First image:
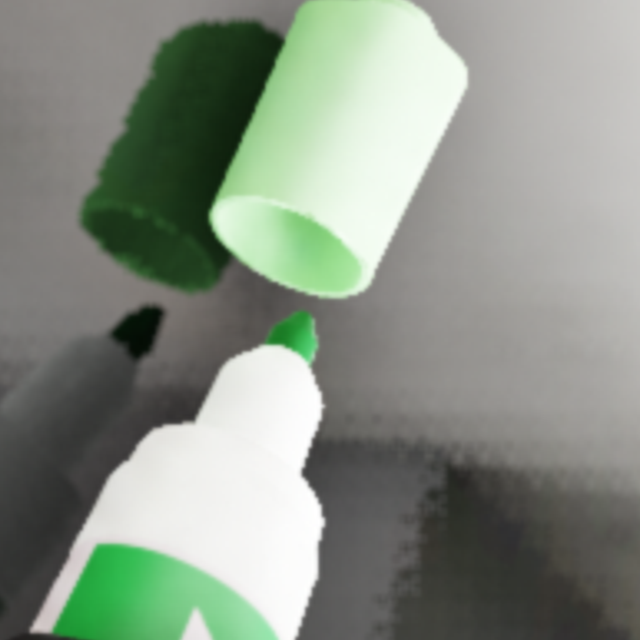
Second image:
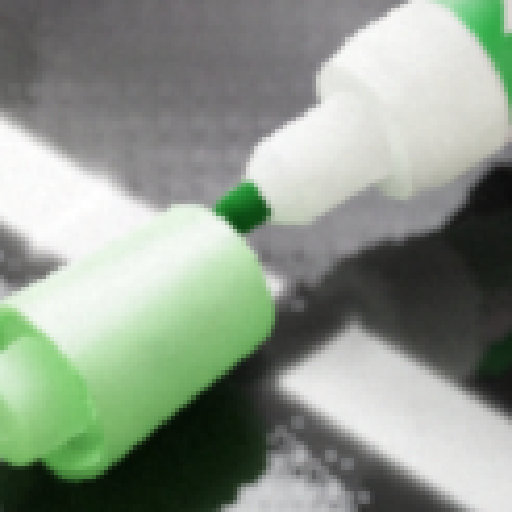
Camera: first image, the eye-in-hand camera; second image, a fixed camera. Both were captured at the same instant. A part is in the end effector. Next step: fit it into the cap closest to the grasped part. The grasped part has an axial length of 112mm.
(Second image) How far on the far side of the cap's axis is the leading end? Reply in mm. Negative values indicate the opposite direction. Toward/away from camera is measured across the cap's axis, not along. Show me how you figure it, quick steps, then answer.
The second image: leading end at (208,231), cap at (215,275)
The first image: leading end at (304,316), cap at (288,248)
Let g be the gap along the axis, d the offset away from the second image's camera, and s the offset downward in the second image
s ≈ -4.0 mm
In the second image it looks 1.8 mm out along the axis: 0.85 g - 0.52 d - 0.01 s = 1.8
In the first image it looks 4.9 mm out along the axis: 0.9 g + 0.44 d - 0.02 s = 4.9
Solving: g = 3.9 mm, d = 3.0 mm
Answer: 3.0

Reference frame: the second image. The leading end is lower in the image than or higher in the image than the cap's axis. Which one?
higher

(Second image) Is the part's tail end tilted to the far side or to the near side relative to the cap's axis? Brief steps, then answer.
Leading end at (208,231)
30 mm back along its center line: (452,76)
If it were straight, that would be at (414,96)
The difference has a component of 51.2 px to the near side
At about 6.34 px/mm, that's 51.2 / 6.34 = 8.1 mm
Its tail end leans asin(8.1 / 30) = 16° that way, so its leading end points to the far side
Answer: near side
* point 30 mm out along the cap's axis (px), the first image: (139,565)
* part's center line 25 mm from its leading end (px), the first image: (199,554)
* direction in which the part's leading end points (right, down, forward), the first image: [0.35, -0.59, 0.73]
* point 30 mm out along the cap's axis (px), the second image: (426,135)
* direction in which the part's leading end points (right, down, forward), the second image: [-0.83, 0.53, -0.15]
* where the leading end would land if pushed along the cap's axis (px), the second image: (179,250)
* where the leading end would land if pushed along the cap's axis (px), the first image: (320,280)
